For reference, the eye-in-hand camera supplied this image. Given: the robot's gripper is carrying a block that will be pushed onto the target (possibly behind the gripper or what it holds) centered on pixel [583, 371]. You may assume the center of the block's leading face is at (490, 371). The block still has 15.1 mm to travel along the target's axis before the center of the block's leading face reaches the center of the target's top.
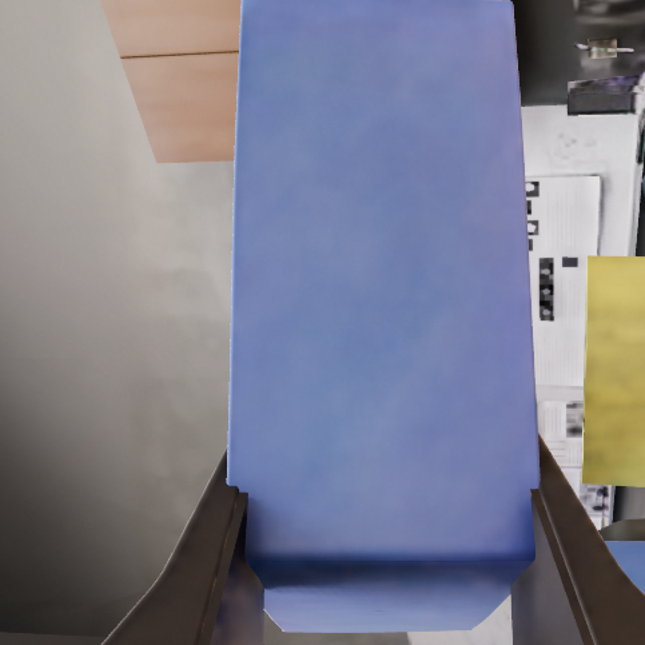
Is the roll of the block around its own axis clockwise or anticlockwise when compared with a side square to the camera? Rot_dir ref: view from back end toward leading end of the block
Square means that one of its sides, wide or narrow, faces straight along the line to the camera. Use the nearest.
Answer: anticlockwise
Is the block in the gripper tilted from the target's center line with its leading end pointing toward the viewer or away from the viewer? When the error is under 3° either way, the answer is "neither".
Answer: away
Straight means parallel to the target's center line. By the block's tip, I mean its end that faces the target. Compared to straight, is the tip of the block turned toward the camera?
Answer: No
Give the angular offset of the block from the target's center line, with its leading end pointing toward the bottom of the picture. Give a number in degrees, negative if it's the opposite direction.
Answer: 0.4
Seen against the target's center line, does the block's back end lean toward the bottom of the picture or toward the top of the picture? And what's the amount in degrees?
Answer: up, 0.4°
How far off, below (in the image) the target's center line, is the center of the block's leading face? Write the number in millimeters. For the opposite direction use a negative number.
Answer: 0
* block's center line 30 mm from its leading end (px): (305, 371)
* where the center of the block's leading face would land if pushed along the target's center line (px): (583, 370)
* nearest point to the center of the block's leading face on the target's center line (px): (494, 372)
